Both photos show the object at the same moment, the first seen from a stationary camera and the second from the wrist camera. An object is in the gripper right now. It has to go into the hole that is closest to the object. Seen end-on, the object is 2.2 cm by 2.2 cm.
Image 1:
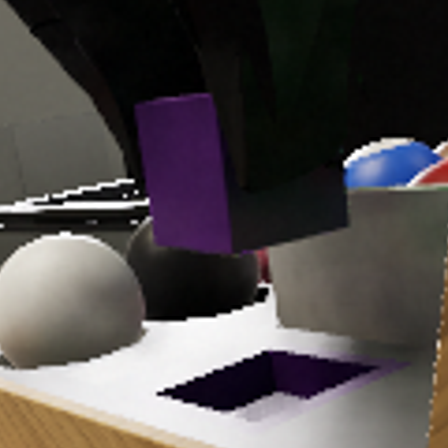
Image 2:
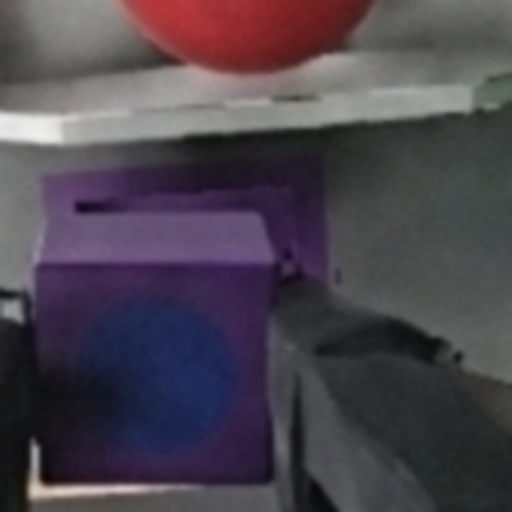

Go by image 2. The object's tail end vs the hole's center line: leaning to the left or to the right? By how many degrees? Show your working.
Leading end at (153, 314)
20 mm back along its center line: (155, 371)
If it were straight, that would be at (151, 376)
The difference has a component of 4.0 px to the right
At about 10.75 px/mm, that's 4.0 / 10.75 = 0.4 mm
Its tail end leans asin(0.4 / 20) = 1° that way, so its leading end points to the left
=> Right, 1°
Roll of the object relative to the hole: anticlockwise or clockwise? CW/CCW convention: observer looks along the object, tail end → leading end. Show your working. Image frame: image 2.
Across its leading end, its midline runs from (48, 315) to (259, 313)
Matched to the hole, that would run from (48, 321) to (259, 307)
So it's rolled about 3° clockwise
=> Clockwise
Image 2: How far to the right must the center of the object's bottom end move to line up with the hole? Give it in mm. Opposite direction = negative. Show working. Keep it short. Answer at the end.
Leading end at (153, 314), hole at (191, 298)
Gap along the axis ≈ 21.2 mm
Pushed straight in, it lands at (156, 262)
Its miss has a component of 35.1 px to the left
Scale that way ≈ 8.63 px/mm
Offset = 35.1 / 8.63 = 4.1 mm
=> 4.1
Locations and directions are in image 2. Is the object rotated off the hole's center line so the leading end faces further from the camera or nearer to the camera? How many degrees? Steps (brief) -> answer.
If it were straight, the object would be seen about 17° from end-on
It's seen about 15° from end-on
Its tail end leans 17 - 15 = 2° nearer to the camera, so its leading end points further from the camera
=> Further, 2°
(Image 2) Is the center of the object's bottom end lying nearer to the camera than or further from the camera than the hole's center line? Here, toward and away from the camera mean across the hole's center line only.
Nearer
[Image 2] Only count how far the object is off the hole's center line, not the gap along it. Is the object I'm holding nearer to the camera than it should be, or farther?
It's nearer than it should be.
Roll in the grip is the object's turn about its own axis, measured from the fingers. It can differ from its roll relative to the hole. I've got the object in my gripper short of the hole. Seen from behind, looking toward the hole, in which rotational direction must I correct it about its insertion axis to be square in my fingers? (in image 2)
Counter-clockwise
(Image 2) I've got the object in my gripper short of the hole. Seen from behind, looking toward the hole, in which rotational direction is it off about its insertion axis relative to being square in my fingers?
Clockwise
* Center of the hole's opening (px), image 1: (263, 381)
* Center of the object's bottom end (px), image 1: (250, 237)
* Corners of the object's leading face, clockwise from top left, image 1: (153, 247), (264, 222), (352, 228), (234, 257)
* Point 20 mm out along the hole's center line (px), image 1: (244, 252)
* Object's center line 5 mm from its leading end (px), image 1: (247, 205)
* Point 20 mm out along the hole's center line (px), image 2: (192, 351)
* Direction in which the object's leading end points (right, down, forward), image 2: [0.01, -0.31, 0.95]
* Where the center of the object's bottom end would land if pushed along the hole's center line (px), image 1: (270, 368)
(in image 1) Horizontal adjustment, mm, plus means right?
-1.3 mm
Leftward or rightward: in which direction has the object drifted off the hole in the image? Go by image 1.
Rightward
